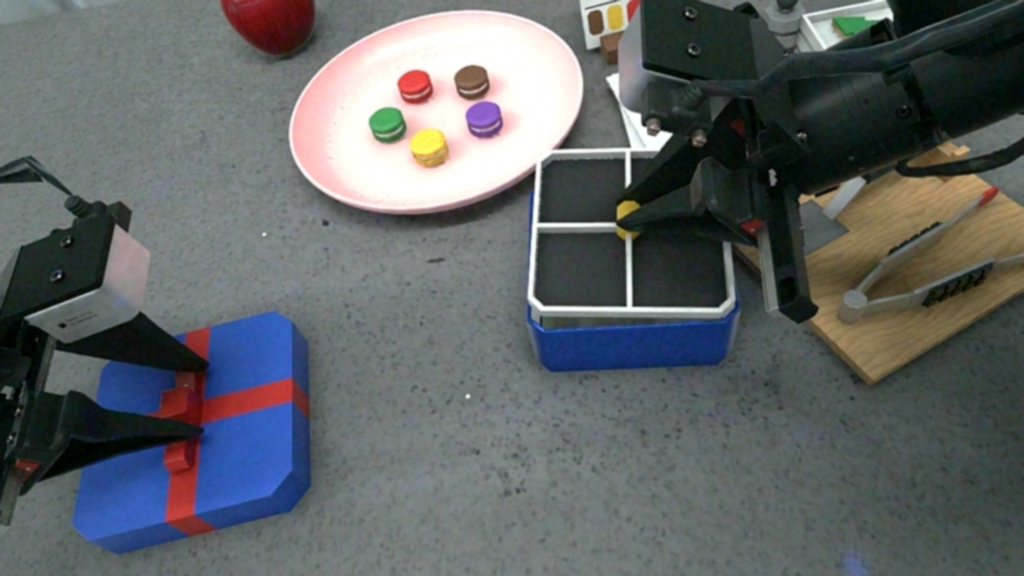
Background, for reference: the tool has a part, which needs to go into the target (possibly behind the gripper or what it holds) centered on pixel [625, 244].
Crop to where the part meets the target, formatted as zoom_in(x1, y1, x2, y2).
zoom_in(430, 70, 770, 410)
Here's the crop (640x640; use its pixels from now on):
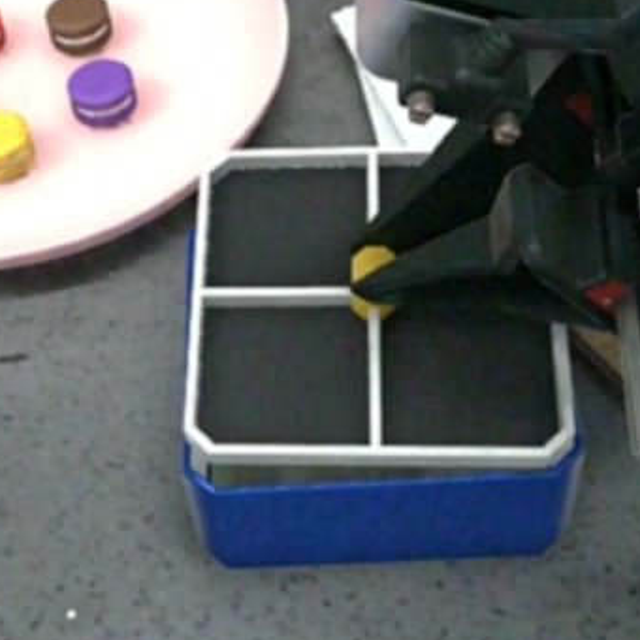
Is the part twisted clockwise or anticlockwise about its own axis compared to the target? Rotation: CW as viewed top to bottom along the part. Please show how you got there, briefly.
Across its bottom, its midline runs from [196, 307] to [557, 305]
Matched to the target, that would run from [196, 316] to [556, 296]
So it's rolled about 3° clockwise
Answer: Clockwise
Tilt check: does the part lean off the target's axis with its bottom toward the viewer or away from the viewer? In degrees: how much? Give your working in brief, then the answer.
Bottom at [373, 306]
20 mm back along its center line: [375, 270]
If it were straight, that would be at [372, 262]
The difference has a component of 7.0 px toward the viewer
At about 2.53 px/mm, that's 7.0 / 2.53 = 2.8 mm
Its top leans asin(2.8 / 20) = 8° that way, so its bottom points away from the viewer
Answer: Away, 8 degrees
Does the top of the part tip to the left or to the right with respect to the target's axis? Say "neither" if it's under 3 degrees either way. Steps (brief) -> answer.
Bottom at [373, 306]
20 mm back along its center line: [375, 270]
If it were straight, that would be at [372, 262]
The difference has a component of 2.5 px to the right
At about 3.43 px/mm, that's 2.5 / 3.43 = 0.7 mm
Its top leans asin(0.7 / 20) = 2° that way, so its bottom points to the left
Answer: neither
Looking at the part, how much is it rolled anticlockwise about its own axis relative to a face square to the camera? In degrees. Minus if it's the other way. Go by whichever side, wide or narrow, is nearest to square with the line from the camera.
3
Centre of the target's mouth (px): [368, 329]
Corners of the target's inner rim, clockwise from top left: [193, 214], [527, 187], [581, 469], [187, 489]
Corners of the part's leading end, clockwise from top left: [205, 168], [544, 161], [571, 469], [186, 465]
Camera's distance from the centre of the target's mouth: 41.7 cm
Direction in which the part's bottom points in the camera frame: [0.12, 0.47, 0.88]
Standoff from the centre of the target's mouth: 11.8 mm
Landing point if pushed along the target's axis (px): [373, 330]
